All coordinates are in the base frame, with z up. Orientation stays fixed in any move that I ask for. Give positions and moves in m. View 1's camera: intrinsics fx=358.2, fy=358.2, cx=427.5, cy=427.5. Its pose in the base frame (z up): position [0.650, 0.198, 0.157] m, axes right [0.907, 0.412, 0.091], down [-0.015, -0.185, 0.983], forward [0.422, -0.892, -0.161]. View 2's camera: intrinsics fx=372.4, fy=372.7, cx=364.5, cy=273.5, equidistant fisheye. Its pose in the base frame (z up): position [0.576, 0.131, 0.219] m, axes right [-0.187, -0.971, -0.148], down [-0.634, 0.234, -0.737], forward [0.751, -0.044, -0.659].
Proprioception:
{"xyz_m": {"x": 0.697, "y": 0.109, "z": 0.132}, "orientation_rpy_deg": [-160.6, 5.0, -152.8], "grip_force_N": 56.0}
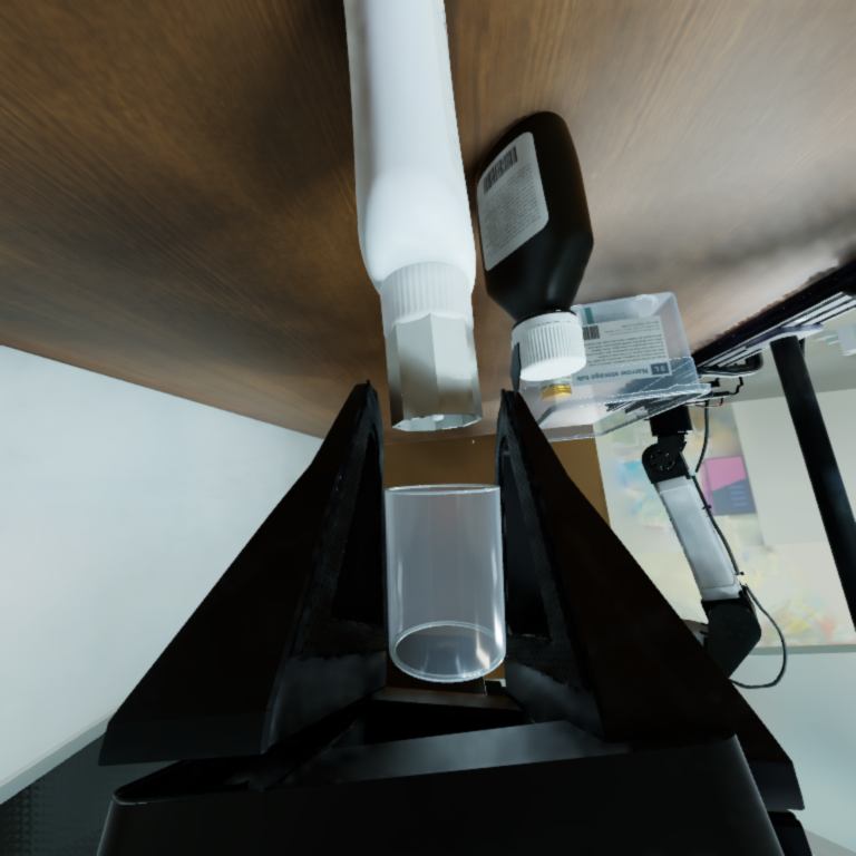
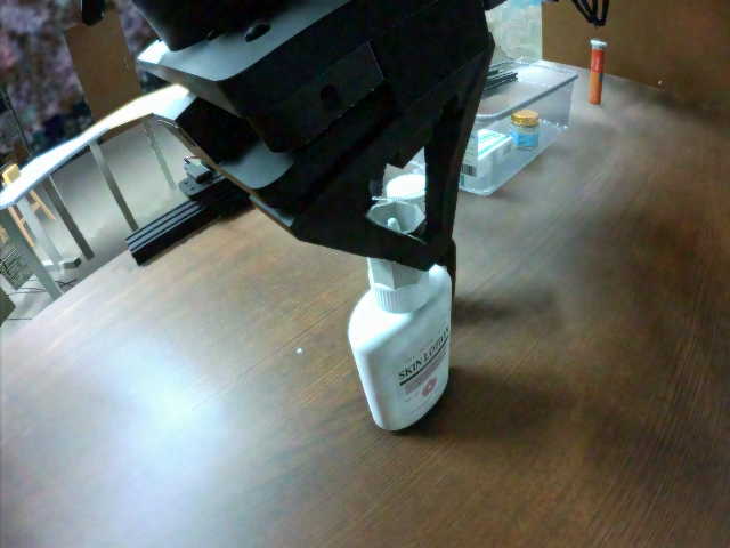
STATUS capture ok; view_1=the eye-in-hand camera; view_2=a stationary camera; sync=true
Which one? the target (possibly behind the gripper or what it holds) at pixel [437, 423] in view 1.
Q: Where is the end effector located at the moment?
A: {"x": 0.697, "y": 0.109, "z": 0.132}
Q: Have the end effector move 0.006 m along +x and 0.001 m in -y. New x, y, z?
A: {"x": 0.703, "y": 0.108, "z": 0.132}
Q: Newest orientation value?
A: [-160.6, 5.0, -152.8]
